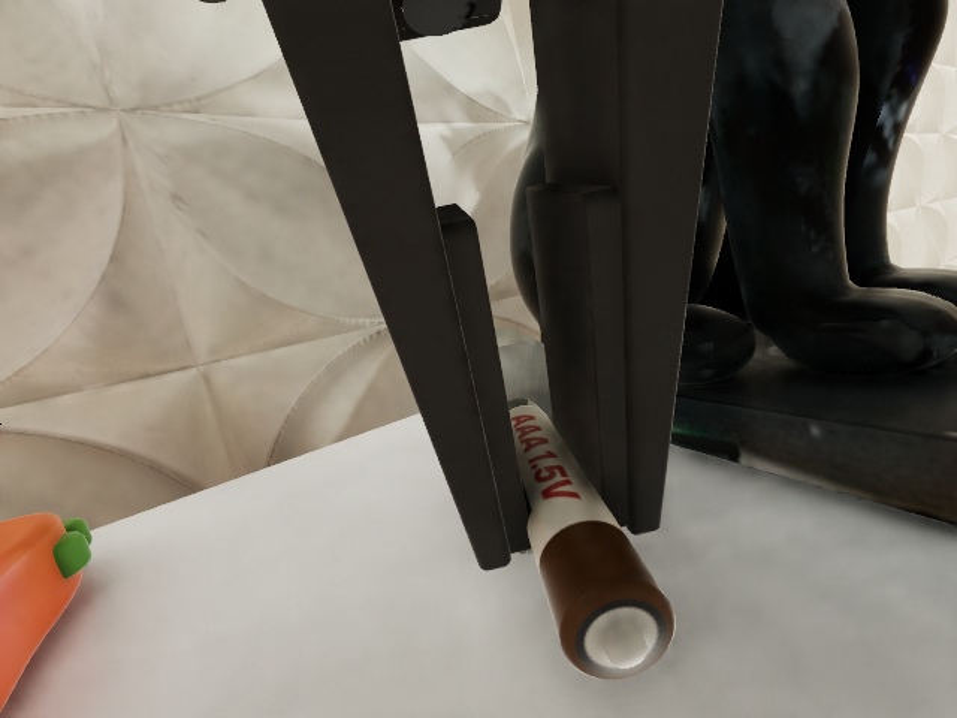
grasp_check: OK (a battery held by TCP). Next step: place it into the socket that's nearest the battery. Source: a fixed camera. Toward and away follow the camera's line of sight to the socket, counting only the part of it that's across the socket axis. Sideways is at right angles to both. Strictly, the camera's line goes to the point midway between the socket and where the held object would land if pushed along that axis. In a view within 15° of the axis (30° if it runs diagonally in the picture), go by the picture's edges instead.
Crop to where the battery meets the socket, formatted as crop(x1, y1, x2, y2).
crop(390, 300, 650, 560)
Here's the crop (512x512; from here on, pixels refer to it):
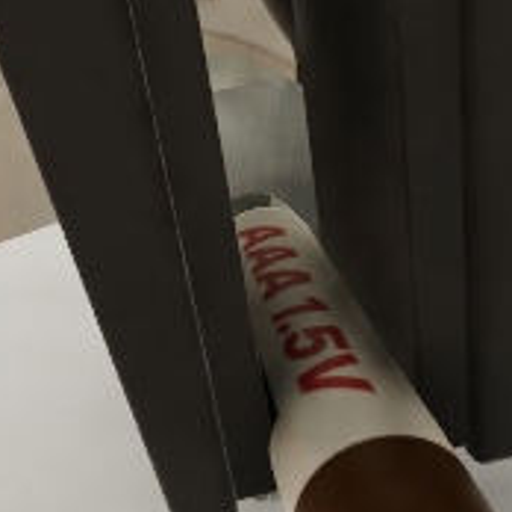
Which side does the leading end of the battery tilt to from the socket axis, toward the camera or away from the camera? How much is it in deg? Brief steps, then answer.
Leading end at (263, 254)
30 mm back along its center line: (360, 463)
If it were straight, that would be at (363, 426)
The difference has a component of 31.2 px away from the camera
At about 15.24 px/mm, that's 31.2 / 15.24 = 2.0 mm
Its tail end leans asin(2.0 / 30) = 4° that way, so its leading end points toward the camera
Final answer: Toward, 4°
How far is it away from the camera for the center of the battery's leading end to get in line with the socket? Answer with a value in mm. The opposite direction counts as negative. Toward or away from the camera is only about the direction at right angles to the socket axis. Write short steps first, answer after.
Leading end at (263, 254), socket at (253, 245)
Gap along the axis ≈ 7.8 mm
Pushed straight in, it lands at (249, 230)
Its miss has a component of 14.7 px toward the camera
Scale that way ≈ 8.92 px/mm
Offset = 14.7 / 8.92 = 1.6 mm
Final answer: +1.6
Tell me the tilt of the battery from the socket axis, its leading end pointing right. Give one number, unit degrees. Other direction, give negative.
+2
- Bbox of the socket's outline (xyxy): [200, 193, 304, 295]
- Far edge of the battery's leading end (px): (287, 296)
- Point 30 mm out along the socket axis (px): (332, 386)
